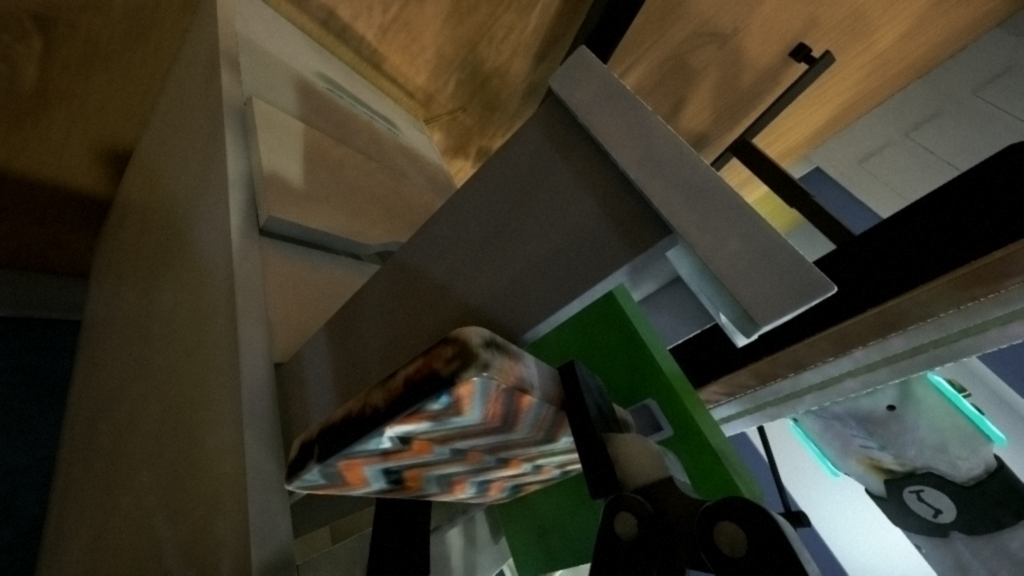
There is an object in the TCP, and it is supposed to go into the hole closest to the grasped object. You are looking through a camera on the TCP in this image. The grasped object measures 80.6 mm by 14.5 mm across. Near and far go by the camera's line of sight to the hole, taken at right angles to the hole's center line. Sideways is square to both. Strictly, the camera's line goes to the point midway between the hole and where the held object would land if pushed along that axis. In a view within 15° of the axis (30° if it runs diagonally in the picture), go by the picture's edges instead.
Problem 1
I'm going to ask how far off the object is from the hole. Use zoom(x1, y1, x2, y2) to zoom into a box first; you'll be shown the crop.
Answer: zoom(280, 136, 720, 576)
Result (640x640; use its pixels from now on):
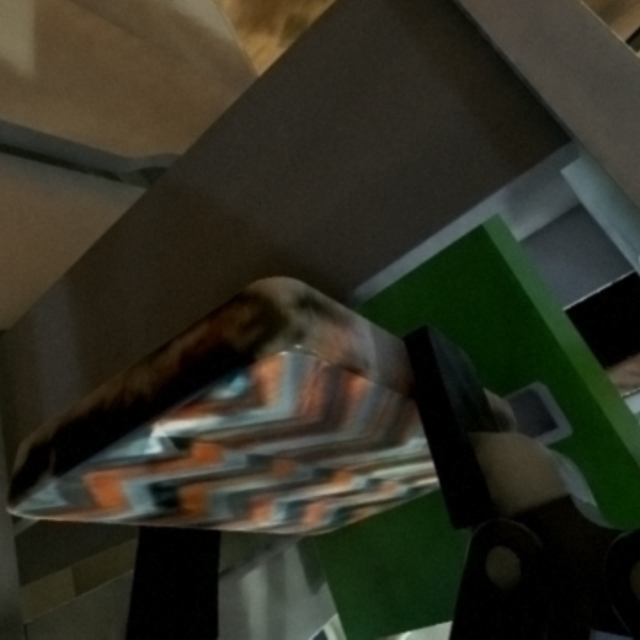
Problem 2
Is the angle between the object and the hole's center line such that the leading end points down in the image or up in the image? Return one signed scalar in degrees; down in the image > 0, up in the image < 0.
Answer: 19
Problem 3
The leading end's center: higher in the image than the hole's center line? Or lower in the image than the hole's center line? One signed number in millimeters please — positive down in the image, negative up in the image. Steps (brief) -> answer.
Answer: Leading end at (411, 472), hole at (450, 453)
Gap along the axis ≈ 28.5 mm
Pushed straight in, it lands at (450, 449)
Its miss has a component of 3.8 px up in the image
Scale that way ≈ 3.07 px/mm
Offset = 3.8 / 3.07 = 1.2 mm
Final answer: -1.2
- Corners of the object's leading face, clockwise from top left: (319, 488), (505, 404), (526, 453), (326, 534)
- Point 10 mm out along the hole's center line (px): (437, 461)
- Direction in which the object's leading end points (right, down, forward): [0.60, 0.46, 0.65]
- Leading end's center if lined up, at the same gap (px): (411, 478)
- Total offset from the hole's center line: 1.6 mm
